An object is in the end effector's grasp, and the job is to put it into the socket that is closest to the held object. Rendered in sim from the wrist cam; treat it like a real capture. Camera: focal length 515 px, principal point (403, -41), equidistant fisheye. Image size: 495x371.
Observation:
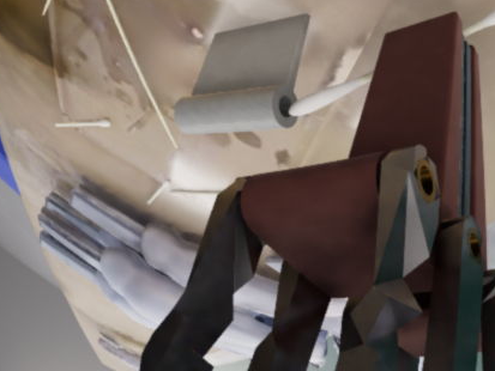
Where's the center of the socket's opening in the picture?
(285, 106)

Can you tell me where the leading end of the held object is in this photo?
(289, 112)

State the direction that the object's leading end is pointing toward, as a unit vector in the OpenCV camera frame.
[-0.90, 0.44, 0.04]

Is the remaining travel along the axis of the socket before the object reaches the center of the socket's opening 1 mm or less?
Yes

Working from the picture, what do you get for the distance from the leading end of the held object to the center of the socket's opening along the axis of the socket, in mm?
0.3

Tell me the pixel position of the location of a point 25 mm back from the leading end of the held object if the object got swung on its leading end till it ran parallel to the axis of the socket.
(366, 104)

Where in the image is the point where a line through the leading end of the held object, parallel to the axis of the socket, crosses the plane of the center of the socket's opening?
(288, 112)

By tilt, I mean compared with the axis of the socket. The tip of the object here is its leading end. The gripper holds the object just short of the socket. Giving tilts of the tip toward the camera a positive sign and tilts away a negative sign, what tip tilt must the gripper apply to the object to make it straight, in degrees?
-15°

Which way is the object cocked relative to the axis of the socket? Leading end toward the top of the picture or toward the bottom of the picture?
Down

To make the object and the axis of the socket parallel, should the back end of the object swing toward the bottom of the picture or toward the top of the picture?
Down

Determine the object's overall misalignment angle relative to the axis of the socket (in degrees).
22
